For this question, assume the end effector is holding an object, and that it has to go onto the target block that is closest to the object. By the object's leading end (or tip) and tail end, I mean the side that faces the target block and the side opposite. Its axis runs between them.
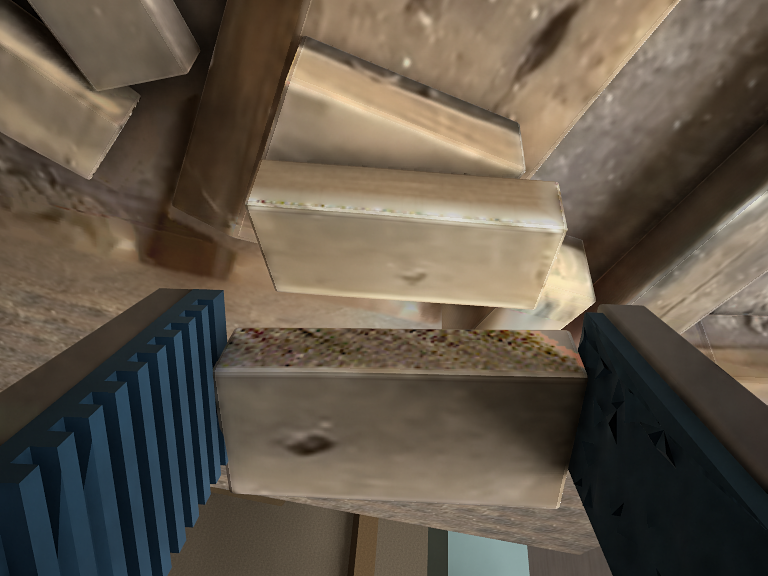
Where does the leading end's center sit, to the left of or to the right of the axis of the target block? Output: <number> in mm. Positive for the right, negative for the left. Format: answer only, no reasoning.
0
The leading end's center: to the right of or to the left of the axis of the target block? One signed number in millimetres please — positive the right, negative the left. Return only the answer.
0
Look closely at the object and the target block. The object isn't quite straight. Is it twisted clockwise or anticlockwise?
anticlockwise
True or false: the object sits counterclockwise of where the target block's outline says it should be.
True.
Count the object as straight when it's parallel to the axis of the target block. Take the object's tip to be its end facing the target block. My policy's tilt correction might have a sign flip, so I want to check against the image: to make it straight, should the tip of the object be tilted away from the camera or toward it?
The tip should be tilted toward the camera.
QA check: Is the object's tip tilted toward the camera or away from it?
The tip is tilted 19.2° away from the camera.
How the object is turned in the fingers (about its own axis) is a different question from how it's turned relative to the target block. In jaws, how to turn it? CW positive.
+1.6°
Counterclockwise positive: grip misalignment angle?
+1.6°
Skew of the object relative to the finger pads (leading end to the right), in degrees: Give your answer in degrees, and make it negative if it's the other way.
0.9
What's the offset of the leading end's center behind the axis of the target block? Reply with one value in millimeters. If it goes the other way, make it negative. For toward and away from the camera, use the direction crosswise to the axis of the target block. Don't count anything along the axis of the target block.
-1
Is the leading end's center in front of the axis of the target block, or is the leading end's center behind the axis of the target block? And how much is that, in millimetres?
1 mm in front
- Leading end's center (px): x=394, y=390
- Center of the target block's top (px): x=402, y=262
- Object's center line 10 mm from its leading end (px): x=390, y=440
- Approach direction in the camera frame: [0.07, -0.76, 0.64]
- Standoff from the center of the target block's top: 26 mm
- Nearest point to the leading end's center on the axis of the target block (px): x=393, y=392
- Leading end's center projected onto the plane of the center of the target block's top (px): x=403, y=260
